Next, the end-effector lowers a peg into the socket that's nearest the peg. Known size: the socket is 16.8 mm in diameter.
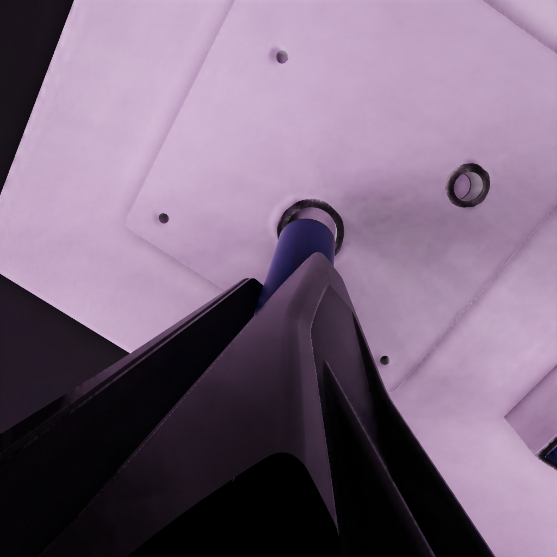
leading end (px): (306, 243)
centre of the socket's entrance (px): (310, 233)
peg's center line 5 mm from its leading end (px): (304, 252)
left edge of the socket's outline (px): (284, 233)
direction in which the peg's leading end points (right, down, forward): [0.16, -0.58, 0.80]
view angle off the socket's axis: 7.7°
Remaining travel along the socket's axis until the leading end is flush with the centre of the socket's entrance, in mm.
Unclear when looking along the axis: roughly 14 to 27 mm. A look from the side would help.
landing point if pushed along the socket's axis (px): (308, 234)
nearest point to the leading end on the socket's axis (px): (310, 242)
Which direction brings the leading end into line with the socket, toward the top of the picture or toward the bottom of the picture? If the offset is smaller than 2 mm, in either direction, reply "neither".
neither
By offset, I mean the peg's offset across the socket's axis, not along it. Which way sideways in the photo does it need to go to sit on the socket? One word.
right
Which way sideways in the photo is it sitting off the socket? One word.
left
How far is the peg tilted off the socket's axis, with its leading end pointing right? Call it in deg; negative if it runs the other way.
3.9
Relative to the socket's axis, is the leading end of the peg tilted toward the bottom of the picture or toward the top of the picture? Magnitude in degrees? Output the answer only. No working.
up, 20.8°
